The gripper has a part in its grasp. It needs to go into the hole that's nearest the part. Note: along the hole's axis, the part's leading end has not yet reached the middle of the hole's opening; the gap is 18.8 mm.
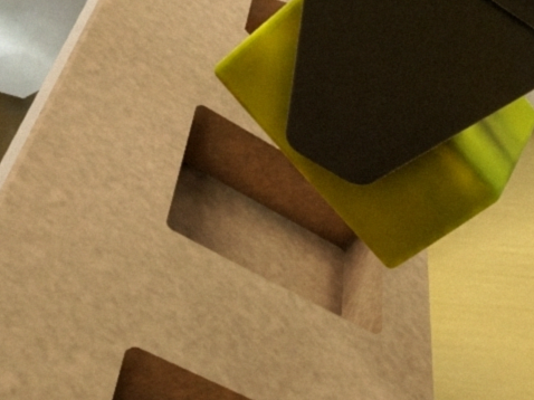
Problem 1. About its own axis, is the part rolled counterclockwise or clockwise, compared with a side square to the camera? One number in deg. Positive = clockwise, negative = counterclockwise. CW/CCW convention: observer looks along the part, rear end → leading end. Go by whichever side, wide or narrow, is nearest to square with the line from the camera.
-4
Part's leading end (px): (339, 132)

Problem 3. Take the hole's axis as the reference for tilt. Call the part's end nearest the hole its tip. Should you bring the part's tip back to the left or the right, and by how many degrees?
The right, 9°

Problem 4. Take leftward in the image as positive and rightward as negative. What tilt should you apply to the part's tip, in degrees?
-9°
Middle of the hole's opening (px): (286, 216)
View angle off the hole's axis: 56°
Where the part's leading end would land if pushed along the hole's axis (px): (261, 223)

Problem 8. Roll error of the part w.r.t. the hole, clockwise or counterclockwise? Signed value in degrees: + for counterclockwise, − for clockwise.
-20

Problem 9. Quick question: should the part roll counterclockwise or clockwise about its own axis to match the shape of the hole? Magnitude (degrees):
Counterclockwise, 20°
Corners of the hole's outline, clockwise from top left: (197, 101), (383, 209), (382, 338), (162, 225)

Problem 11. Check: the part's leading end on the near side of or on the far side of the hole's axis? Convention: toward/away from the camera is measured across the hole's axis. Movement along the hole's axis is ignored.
Near side

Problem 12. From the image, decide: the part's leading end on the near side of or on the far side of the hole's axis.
Near side

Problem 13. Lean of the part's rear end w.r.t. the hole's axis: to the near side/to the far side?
Near side

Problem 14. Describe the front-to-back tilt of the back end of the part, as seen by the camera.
Leaning toward the camera
